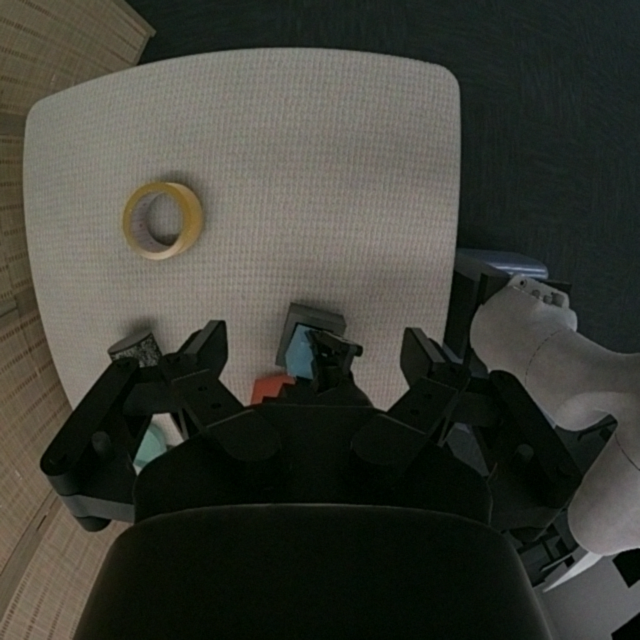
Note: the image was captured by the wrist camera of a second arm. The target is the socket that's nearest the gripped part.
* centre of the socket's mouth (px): [309, 343]
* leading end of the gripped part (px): [308, 345]
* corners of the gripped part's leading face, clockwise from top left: [297, 324], [332, 334], [318, 364], [285, 355]
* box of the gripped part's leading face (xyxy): [285, 324, 332, 364]
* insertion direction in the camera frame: [-0.05, -0.37, 0.93]
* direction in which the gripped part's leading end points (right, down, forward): [-0.14, -0.41, 0.90]
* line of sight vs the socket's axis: 26°
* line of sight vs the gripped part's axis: 29°
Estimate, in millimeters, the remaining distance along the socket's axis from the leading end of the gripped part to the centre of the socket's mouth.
Can't tell exactly from this far: about 0 to 28 mm. A closer look would help.
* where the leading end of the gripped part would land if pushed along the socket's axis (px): [308, 343]
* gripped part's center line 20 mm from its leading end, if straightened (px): [308, 351]
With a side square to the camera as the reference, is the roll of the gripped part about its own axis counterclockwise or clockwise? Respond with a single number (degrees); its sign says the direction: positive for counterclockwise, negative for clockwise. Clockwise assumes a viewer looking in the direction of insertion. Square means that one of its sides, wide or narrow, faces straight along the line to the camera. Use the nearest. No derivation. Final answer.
-33
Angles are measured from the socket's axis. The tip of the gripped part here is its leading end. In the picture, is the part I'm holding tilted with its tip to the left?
Yes
